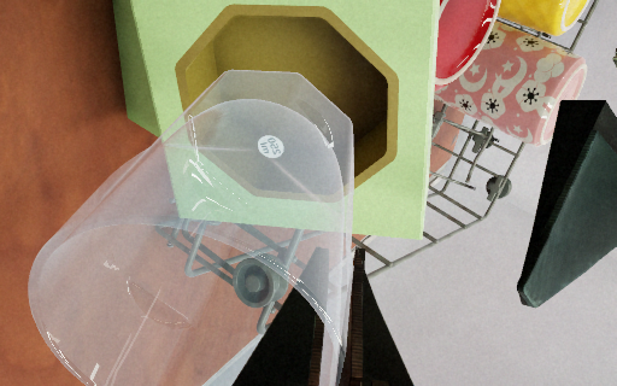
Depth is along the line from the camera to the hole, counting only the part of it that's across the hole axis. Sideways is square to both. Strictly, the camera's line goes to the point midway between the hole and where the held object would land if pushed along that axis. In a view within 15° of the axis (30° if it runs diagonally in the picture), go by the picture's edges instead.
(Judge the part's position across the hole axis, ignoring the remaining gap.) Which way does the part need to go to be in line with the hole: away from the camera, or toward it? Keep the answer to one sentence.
It needs to go toward the camera.
